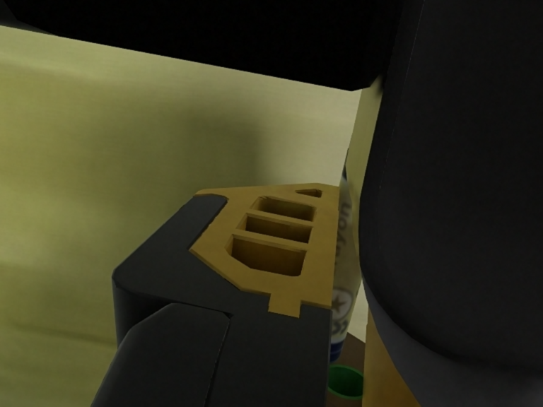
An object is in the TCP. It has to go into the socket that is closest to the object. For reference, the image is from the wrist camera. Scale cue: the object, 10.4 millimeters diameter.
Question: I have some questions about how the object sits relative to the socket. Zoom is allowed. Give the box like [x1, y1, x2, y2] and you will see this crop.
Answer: [230, 167, 470, 407]
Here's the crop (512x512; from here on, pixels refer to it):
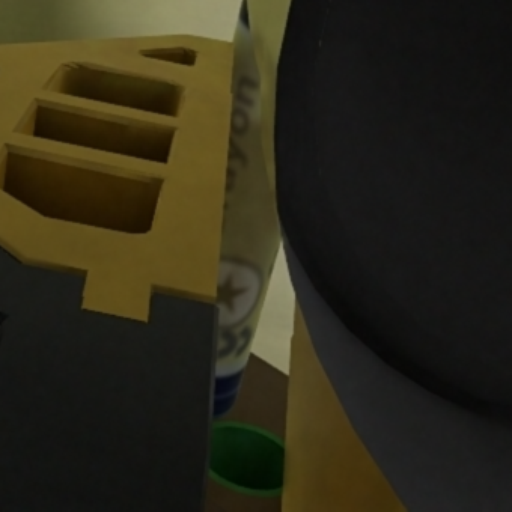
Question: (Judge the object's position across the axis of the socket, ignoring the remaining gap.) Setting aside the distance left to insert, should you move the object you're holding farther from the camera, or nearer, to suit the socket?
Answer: Nearer
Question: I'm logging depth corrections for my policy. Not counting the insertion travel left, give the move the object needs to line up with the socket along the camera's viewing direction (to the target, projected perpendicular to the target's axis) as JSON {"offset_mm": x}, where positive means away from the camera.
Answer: {"offset_mm": -3.1}
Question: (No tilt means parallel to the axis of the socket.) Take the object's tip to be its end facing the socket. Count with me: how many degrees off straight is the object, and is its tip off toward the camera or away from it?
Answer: 8 degrees, away from the camera.
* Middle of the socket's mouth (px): (246, 457)
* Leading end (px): (192, 395)
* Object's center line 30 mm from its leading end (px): (246, 189)
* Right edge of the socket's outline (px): (294, 472)
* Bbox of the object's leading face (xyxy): [151, 367, 233, 426]
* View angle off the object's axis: 50°
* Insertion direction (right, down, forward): [-0.18, 0.94, 0.30]
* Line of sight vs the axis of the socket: 56°
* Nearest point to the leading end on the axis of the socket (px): (253, 429)
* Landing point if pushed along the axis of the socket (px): (185, 422)
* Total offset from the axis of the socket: 8.6 mm
